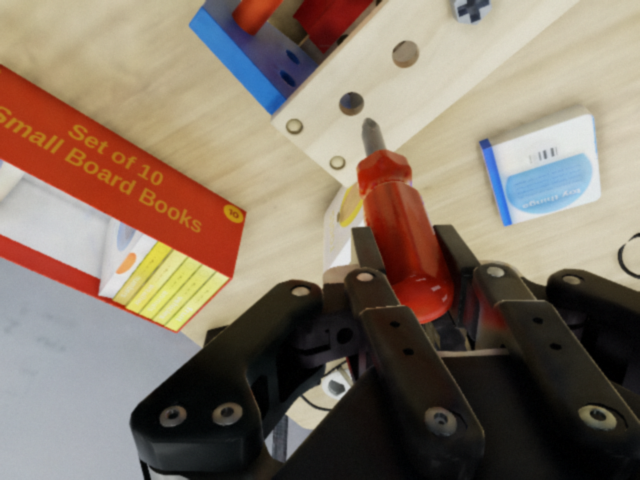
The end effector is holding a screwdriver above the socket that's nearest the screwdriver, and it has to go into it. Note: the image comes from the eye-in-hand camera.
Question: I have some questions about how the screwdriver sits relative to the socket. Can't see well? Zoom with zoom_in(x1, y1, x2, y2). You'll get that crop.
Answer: zoom_in(290, 60, 410, 180)
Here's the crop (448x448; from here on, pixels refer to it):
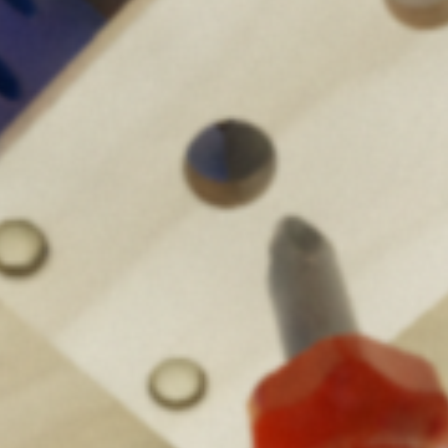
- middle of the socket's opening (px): [230, 165]
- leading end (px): [289, 227]
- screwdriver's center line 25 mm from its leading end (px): [313, 311]
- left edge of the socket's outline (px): [184, 172]
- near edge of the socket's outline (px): [225, 121]
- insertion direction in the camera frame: [0.01, -0.67, 0.75]
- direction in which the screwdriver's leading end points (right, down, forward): [-0.04, -0.65, 0.76]
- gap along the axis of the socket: 30 mm
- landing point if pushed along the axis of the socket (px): [277, 136]
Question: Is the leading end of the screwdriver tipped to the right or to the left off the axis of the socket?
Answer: left
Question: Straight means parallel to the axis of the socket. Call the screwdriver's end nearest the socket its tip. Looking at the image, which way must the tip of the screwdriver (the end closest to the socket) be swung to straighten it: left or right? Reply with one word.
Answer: right
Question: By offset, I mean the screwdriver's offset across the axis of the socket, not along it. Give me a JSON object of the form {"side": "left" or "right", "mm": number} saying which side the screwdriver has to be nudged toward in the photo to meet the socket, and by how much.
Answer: {"side": "left", "mm": 8}
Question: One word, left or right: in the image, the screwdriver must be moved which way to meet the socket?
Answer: left
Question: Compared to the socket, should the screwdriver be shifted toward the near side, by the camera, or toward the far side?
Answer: Toward the far side, 4 mm.
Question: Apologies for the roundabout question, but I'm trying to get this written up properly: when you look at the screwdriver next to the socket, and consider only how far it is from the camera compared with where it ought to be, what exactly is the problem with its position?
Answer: It's too close to the camera
